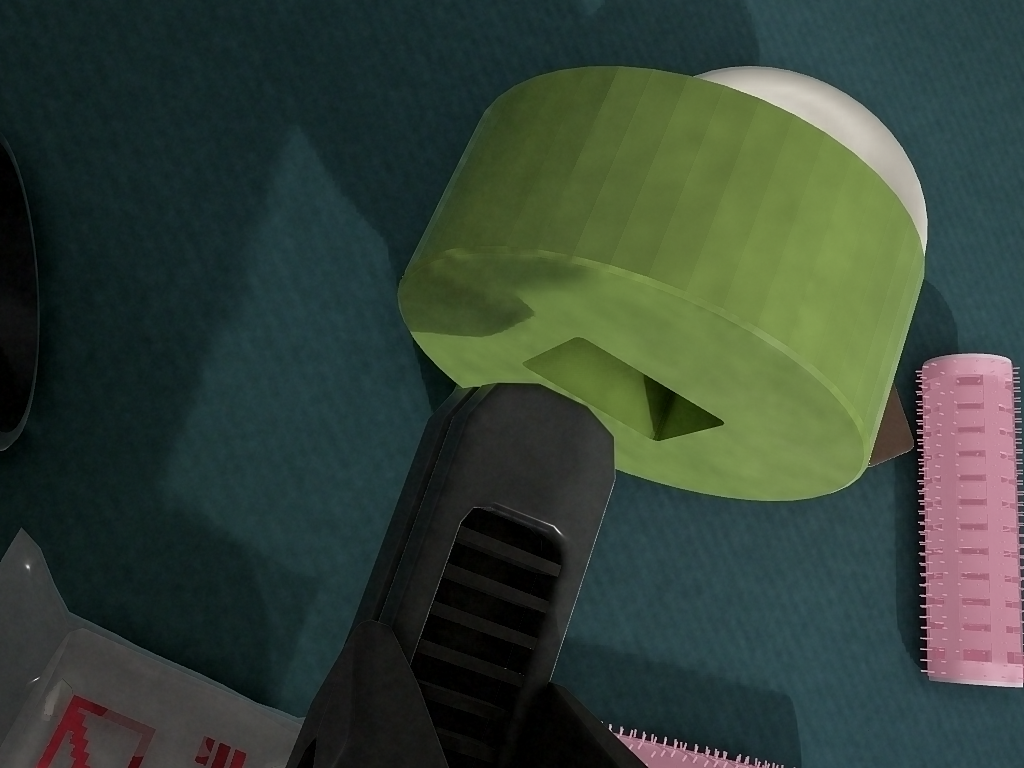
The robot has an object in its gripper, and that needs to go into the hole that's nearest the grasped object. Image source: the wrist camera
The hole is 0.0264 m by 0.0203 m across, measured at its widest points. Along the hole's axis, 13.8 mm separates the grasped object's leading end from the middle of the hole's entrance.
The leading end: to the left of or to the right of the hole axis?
left
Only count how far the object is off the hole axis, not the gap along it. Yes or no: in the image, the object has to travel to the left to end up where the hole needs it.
No
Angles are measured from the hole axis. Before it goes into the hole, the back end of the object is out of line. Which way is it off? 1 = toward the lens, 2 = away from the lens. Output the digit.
2
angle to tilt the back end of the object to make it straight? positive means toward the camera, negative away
+7°
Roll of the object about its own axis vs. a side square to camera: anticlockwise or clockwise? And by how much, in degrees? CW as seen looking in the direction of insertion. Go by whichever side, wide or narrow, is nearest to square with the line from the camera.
24° clockwise
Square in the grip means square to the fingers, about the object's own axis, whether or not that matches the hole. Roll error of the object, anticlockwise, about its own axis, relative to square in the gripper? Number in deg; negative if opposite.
-5
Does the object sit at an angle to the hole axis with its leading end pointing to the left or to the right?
left
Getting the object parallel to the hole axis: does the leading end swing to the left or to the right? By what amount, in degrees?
3° right
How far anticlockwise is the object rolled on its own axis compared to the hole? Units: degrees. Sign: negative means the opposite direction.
-4
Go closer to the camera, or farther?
Farther.
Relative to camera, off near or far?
Near
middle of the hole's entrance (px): (620, 392)
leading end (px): (537, 397)
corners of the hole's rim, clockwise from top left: (519, 363), (579, 335), (728, 423), (655, 441)
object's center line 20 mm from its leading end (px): (485, 547)
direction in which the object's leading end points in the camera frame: [0.33, -0.92, 0.23]
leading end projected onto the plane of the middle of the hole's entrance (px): (576, 306)
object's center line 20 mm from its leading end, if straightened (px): (476, 541)
